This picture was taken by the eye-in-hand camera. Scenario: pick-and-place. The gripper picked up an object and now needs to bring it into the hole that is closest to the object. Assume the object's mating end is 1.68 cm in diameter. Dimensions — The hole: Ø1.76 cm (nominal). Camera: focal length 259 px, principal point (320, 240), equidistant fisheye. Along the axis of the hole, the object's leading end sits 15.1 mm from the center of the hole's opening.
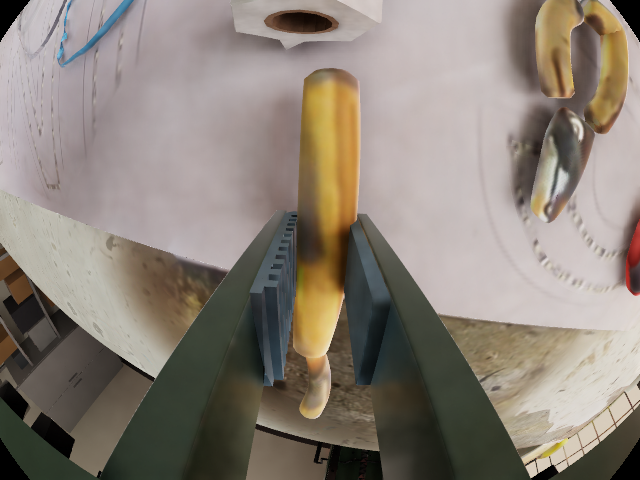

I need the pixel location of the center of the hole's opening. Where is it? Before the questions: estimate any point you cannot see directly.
(301, 23)
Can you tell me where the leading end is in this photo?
(333, 73)
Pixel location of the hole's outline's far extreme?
(302, 32)
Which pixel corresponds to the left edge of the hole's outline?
(270, 23)
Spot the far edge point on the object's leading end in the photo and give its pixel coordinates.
(331, 78)
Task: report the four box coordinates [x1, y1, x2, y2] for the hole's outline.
[270, 12, 331, 32]
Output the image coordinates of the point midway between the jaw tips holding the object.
(320, 247)
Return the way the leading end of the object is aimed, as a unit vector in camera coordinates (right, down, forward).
[0.07, -0.94, -0.34]
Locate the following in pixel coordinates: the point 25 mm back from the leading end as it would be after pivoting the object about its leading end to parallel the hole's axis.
(326, 154)
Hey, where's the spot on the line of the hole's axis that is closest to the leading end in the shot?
(297, 70)
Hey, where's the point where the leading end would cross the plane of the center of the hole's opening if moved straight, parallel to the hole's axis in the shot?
(336, 26)
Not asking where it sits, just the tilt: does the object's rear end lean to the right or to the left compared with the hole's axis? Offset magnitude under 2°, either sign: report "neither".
neither
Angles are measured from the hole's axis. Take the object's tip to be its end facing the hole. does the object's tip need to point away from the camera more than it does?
no
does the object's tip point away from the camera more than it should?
yes
